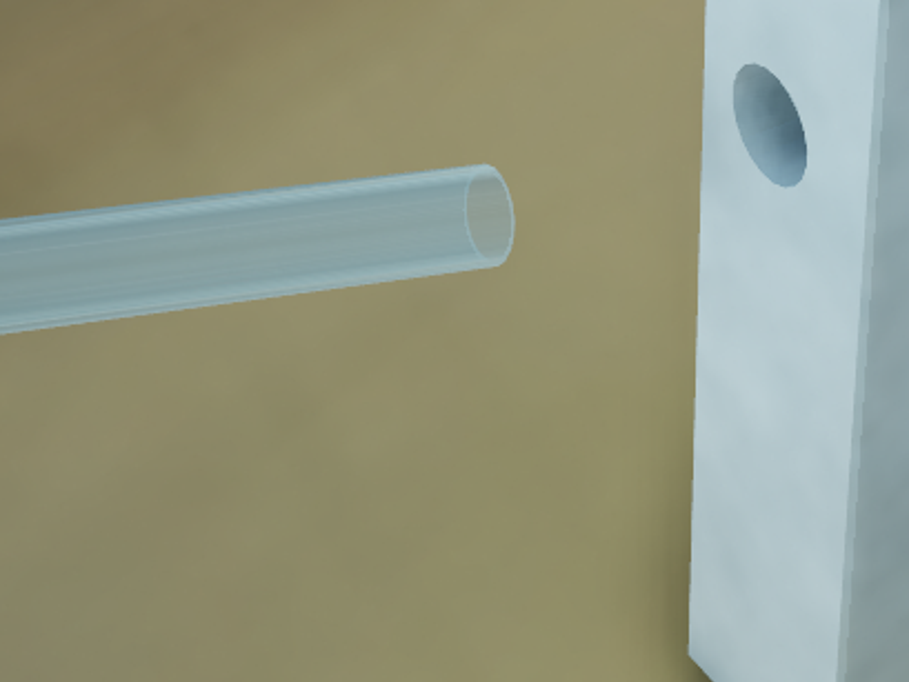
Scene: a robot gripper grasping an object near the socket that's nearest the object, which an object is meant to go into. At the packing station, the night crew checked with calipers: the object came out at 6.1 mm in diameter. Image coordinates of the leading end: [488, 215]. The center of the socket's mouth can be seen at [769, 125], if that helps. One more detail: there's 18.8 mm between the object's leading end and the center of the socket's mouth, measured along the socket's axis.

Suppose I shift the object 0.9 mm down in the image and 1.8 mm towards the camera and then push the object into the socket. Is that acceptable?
Not yet. Swing the object's back end 12° down in the image and 6° away from the camera, pivoting on its leading end. Then make that move, and slide it straight in.
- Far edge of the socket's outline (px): [740, 136]
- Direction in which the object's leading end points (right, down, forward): [0.78, -0.09, 0.62]
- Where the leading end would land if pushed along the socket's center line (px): [751, 116]
